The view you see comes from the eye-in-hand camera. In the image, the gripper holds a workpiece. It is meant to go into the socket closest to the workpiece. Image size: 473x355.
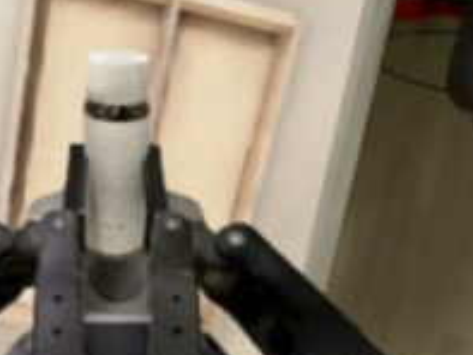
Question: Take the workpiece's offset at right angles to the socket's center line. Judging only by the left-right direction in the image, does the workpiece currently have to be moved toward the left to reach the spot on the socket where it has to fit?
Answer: No
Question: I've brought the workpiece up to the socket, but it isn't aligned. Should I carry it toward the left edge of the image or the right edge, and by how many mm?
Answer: The right edge, 6 mm
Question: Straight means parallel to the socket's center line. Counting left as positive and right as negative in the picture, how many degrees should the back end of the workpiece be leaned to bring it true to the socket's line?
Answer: -15°
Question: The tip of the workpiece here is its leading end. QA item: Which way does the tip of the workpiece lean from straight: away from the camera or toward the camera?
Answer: The tip leans 10° toward the camera.
